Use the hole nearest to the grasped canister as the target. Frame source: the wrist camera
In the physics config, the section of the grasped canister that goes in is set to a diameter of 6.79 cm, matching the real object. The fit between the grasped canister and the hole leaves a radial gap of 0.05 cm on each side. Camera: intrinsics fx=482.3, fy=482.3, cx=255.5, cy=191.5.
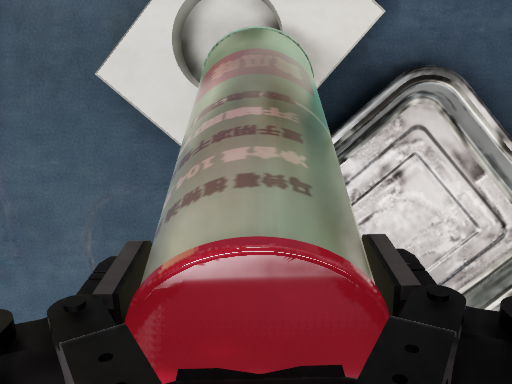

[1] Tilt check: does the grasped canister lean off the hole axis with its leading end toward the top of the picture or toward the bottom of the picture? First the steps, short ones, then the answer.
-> Leading end at [257, 83]
50 mm back along its center line: [257, 117]
If it were straight, that would be at [255, 85]
The difference has a component of 32.1 px toward the bottom of the picture
At about 2.0 px/mm, that's 32.1 / 2.0 = 16.0 mm
Its rear end leans asin(16.0 / 50) = 19° that way, so its leading end points toward the top of the picture
Answer: Up

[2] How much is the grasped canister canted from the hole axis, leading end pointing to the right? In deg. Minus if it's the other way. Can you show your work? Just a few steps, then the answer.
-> Leading end at [257, 83]
50 mm back along its center line: [257, 117]
If it were straight, that would be at [255, 85]
The difference has a component of 2.1 px to the right
At about 1.97 px/mm, that's 2.1 / 1.97 = 1.1 mm
Its rear end leans asin(1.1 / 50) = 1° that way, so its leading end points to the left
Answer: -1

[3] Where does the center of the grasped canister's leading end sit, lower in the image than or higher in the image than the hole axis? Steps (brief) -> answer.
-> Leading end at [257, 83], hole at [227, 40]
Gap along the axis ≈ 12.4 mm
Pushed straight in, it lands at [257, 83]
Its miss has a component of 42.9 px toward the bottom of the picture
Scale that way ≈ 1.67 px/mm
Offset = 42.9 / 1.67 = 25.7 mm
Answer: Lower

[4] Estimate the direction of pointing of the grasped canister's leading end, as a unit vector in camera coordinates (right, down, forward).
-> [0.00, -0.53, 0.85]
